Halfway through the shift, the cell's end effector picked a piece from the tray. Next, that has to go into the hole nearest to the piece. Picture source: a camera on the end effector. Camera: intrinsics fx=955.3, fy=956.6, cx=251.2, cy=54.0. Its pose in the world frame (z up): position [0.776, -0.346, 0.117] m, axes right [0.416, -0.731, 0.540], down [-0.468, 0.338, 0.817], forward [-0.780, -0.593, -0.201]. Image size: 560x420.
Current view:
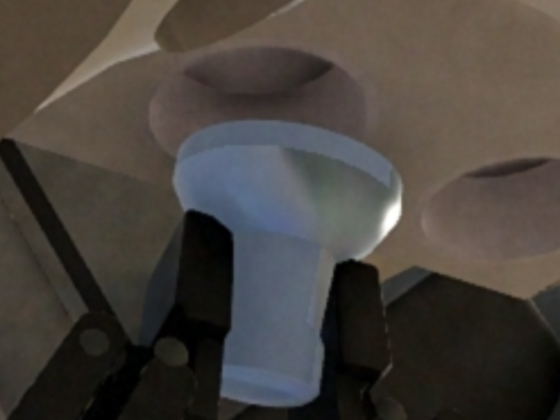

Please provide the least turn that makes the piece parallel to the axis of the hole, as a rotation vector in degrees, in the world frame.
[6, 9, -9]

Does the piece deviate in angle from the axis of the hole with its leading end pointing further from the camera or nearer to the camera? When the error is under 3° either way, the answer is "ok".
nearer

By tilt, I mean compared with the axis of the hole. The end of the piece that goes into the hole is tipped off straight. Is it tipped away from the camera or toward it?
toward

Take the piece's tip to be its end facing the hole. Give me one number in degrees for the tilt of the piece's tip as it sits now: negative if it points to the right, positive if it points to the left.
-11°

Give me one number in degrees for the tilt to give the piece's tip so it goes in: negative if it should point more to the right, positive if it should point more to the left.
+11°

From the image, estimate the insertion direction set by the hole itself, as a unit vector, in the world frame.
[-0.17, -0.63, -0.76]

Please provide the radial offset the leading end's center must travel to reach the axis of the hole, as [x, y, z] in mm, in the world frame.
[-2.0, 3.3, -2.3]

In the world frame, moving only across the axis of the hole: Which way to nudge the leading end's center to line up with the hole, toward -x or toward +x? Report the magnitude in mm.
-x, 2.0 mm

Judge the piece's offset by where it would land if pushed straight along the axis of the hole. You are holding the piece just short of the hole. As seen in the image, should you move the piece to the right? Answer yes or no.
No

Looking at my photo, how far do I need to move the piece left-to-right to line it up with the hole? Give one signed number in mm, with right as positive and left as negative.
-4.5 mm

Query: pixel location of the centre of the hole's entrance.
(258, 119)

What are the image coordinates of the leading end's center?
(288, 176)

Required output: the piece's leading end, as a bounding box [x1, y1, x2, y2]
[178, 120, 401, 222]

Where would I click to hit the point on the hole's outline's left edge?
(149, 123)

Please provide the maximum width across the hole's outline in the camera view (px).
218 px

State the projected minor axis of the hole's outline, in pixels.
133 px

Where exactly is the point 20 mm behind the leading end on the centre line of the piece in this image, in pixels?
(269, 300)

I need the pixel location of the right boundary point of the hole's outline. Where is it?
(367, 114)

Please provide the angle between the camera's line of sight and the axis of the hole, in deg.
53°

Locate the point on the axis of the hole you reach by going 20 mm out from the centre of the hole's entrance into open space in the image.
(261, 225)

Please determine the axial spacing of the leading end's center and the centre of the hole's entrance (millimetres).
11.3 mm

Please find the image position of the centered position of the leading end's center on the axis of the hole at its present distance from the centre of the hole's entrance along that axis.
(260, 177)

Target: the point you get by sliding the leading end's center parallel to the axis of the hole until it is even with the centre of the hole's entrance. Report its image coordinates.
(285, 118)
